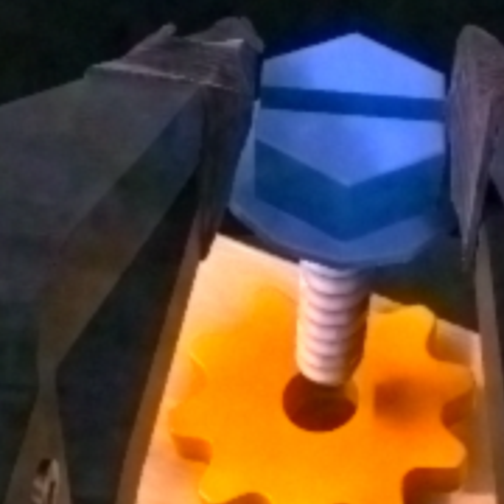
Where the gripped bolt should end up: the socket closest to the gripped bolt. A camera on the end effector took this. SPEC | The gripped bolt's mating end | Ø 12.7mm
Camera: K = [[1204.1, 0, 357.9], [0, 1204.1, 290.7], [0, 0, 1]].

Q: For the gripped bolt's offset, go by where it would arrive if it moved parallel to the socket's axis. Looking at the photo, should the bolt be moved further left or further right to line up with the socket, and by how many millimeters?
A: Further left, 2 mm

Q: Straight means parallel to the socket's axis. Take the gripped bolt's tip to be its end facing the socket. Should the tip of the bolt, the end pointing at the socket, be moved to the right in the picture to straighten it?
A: Yes

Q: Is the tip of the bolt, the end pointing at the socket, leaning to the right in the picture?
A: No

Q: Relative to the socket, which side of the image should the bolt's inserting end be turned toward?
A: Right
